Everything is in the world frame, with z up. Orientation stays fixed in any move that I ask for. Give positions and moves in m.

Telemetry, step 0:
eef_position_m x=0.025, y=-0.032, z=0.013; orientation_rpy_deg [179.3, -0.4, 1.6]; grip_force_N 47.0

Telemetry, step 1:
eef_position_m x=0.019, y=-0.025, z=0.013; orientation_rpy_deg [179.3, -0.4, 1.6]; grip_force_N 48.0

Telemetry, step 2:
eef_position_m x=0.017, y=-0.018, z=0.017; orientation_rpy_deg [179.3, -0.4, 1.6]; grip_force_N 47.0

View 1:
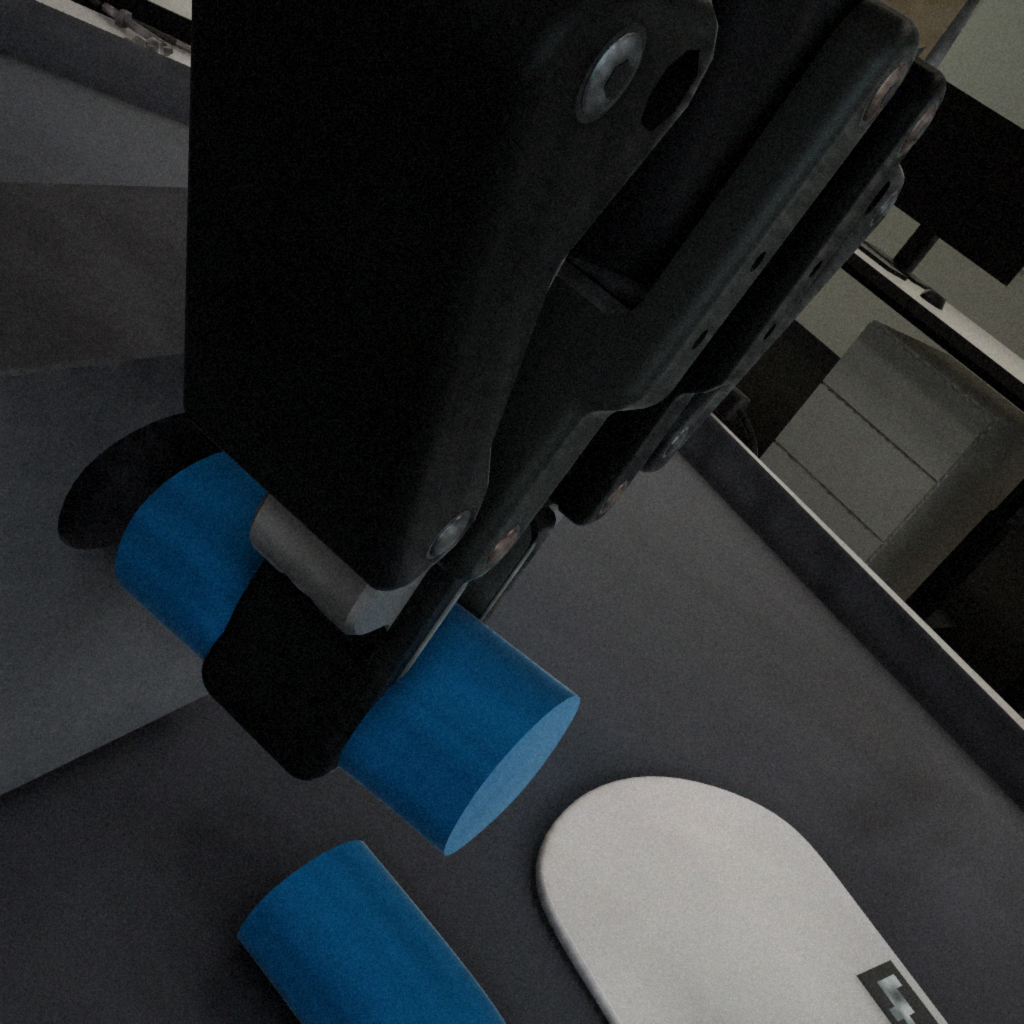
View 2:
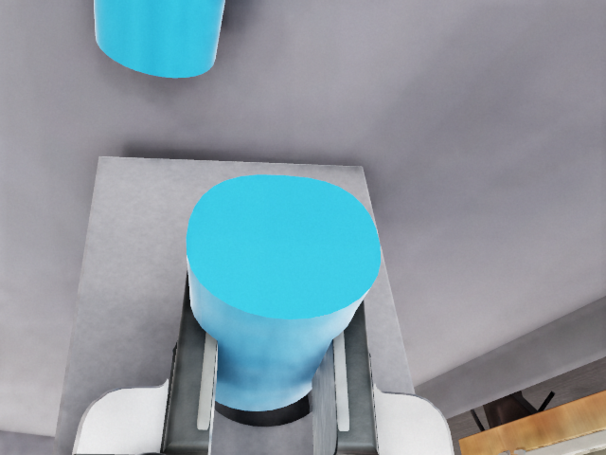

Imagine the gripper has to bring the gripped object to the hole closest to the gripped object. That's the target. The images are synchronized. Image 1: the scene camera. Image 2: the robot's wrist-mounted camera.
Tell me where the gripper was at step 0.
x=0.025, y=-0.032, z=0.013
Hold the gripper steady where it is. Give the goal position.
x=0.017, y=-0.018, z=0.017
